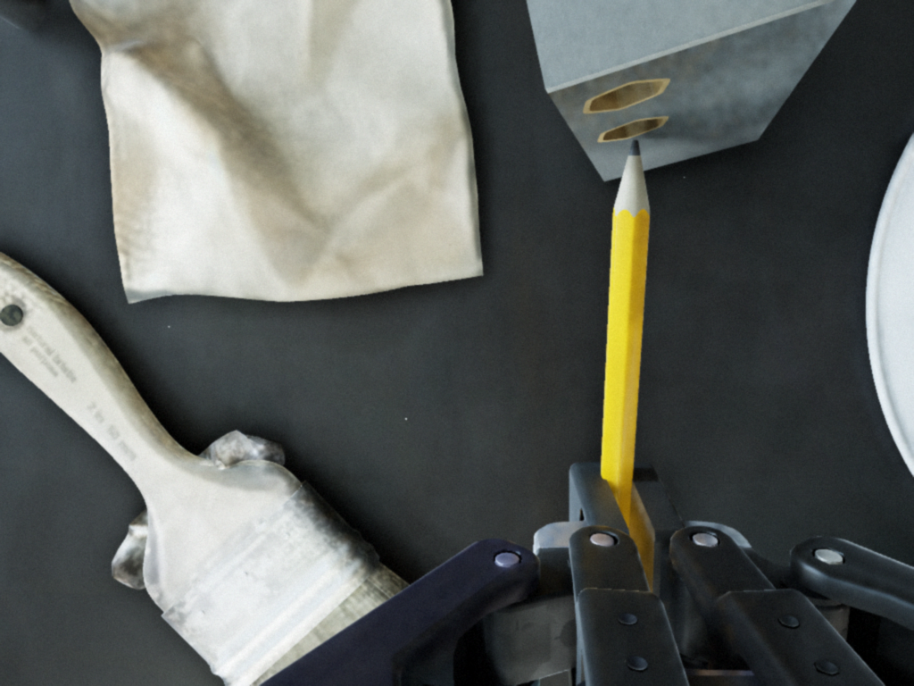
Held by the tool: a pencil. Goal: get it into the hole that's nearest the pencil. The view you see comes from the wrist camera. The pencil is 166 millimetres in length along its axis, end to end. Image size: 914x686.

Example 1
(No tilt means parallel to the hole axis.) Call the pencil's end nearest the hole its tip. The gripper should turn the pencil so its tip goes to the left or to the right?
So the tip goes to the left.
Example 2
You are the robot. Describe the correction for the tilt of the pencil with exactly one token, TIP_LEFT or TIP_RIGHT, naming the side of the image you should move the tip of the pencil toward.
TIP_LEFT
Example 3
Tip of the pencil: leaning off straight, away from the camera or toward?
Toward
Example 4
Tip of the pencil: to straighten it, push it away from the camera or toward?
Away
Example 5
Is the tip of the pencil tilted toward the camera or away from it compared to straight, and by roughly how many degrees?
Toward the camera, 13°
